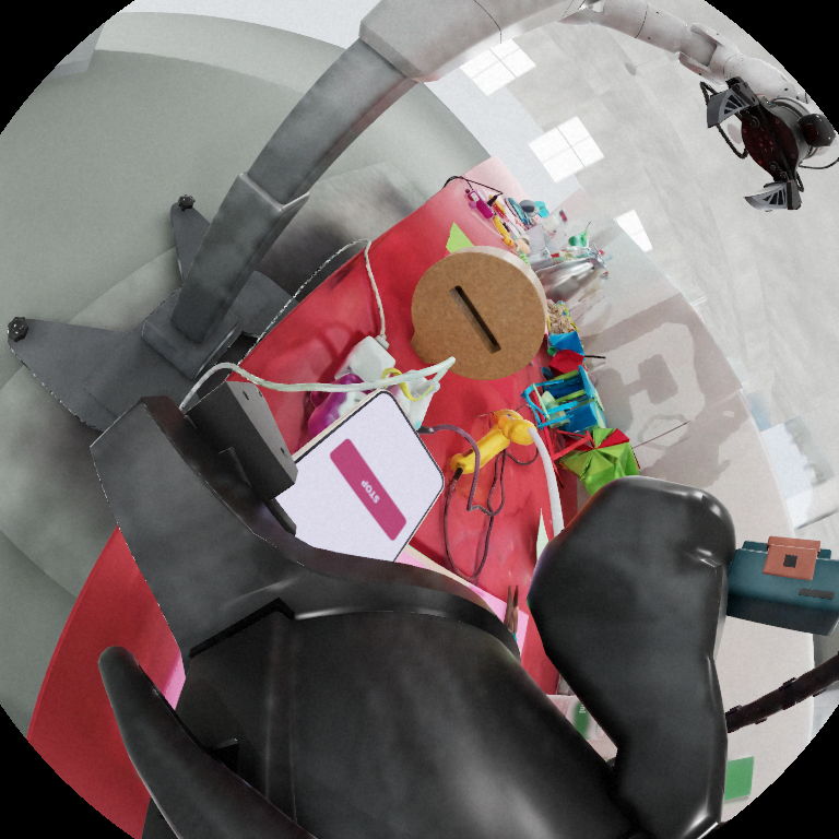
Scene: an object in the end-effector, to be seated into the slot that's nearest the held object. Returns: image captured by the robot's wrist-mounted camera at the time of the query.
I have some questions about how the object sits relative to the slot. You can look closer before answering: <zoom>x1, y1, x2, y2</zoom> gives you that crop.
<zoom>240, 240, 660, 660</zoom>
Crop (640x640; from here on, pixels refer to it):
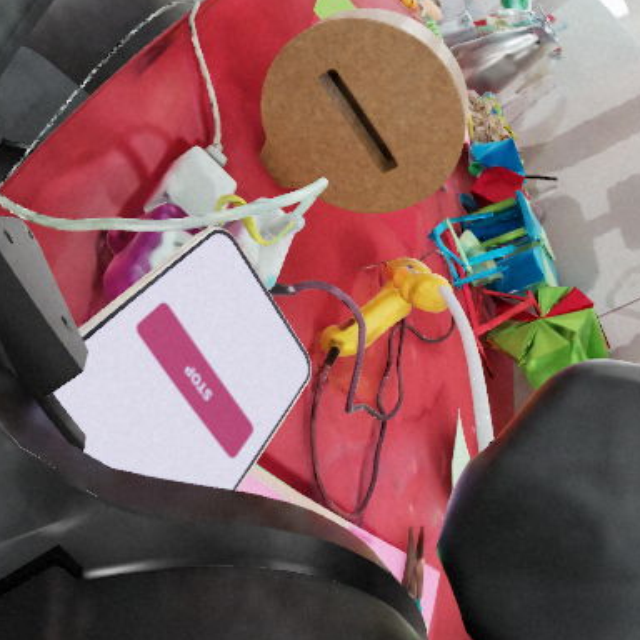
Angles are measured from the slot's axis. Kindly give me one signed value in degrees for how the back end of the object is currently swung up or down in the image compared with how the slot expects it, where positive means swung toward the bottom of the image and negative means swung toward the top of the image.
-6°
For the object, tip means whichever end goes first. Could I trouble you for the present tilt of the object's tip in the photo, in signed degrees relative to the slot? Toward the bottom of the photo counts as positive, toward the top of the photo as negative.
+6°
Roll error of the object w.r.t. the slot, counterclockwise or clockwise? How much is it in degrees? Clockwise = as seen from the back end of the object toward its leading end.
1° clockwise
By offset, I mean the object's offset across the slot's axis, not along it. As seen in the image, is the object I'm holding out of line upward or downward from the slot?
downward
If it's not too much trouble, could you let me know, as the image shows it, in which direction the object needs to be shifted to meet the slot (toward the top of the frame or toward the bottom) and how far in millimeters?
Toward the top of the frame, 11.0 mm
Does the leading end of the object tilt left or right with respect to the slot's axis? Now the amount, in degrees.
5° right
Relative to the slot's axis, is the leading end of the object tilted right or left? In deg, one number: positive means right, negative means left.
5
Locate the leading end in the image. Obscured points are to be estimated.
[265, 298]
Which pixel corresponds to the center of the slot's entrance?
[359, 122]
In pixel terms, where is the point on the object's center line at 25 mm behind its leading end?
[236, 330]
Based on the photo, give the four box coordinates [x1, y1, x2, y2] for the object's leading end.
[215, 228, 312, 362]
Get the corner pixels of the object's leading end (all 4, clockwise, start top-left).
[215, 236], [230, 228], [312, 358], [296, 362]
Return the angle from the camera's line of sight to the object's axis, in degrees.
43
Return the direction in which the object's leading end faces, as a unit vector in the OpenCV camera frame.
[0.44, -0.48, 0.76]
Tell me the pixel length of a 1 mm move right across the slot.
1.4
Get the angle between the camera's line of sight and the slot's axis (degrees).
25
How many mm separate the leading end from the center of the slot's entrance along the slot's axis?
Unclear from this far: roughly 152 to 191 mm. A closer look would settle it.
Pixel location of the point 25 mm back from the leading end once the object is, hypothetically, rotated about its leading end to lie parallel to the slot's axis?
[242, 337]
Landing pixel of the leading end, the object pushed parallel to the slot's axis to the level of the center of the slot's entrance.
[362, 137]
